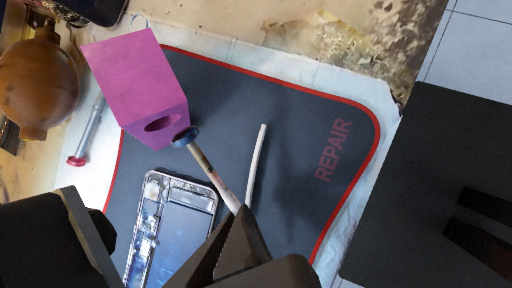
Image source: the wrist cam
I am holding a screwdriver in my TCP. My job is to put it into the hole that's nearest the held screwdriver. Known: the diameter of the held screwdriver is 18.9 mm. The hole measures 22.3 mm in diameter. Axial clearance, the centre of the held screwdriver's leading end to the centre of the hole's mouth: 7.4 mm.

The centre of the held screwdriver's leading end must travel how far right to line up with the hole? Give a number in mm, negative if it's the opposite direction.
-8
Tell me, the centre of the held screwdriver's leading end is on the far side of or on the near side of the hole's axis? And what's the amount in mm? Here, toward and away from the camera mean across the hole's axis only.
6 mm to the far side
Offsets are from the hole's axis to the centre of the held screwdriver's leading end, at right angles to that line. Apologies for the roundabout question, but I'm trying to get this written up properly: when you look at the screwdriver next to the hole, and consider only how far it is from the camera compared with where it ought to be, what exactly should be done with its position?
Move it closer to the camera
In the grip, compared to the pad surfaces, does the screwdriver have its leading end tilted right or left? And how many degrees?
0 degrees
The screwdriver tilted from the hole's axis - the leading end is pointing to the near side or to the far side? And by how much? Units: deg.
19 degrees to the near side
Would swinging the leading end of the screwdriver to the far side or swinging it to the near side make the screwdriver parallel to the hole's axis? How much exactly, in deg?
19 degrees to the far side
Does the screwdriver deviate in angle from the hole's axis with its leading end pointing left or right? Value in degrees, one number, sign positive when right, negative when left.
-9
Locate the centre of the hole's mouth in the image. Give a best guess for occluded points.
(163, 123)
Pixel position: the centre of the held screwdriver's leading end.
(181, 130)
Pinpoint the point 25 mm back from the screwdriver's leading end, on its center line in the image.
(203, 162)
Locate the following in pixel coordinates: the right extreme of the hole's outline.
(180, 115)
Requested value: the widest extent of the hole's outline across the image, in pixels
40
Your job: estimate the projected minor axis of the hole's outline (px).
11
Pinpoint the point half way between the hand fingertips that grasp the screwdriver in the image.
(242, 211)
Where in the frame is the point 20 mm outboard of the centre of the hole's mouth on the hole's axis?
(178, 152)
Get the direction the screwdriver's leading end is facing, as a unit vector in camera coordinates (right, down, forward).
[-0.47, -0.82, -0.33]
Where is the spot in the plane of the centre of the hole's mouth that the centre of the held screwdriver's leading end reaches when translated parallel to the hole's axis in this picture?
(176, 120)
